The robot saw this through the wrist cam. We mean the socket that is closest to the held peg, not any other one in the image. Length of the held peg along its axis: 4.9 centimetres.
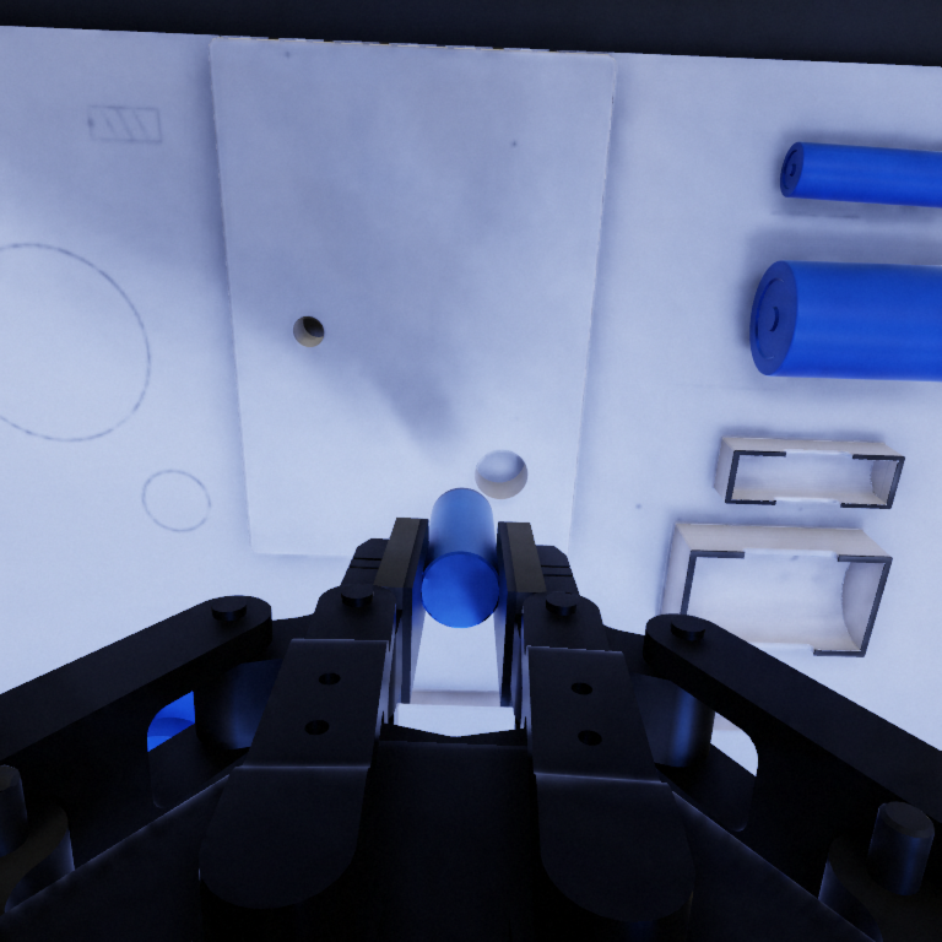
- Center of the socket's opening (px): (501, 475)
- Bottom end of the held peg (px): (462, 516)
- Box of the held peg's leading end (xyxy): [431, 486, 493, 546]
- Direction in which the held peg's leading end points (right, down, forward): [0.00, -0.24, 0.97]
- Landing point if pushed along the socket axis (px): (463, 456)
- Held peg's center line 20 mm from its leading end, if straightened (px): (461, 553)

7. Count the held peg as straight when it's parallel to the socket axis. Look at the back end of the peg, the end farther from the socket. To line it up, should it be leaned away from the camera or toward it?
Away

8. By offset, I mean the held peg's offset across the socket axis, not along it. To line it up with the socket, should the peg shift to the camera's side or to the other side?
the other side

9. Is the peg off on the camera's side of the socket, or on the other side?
the camera's side
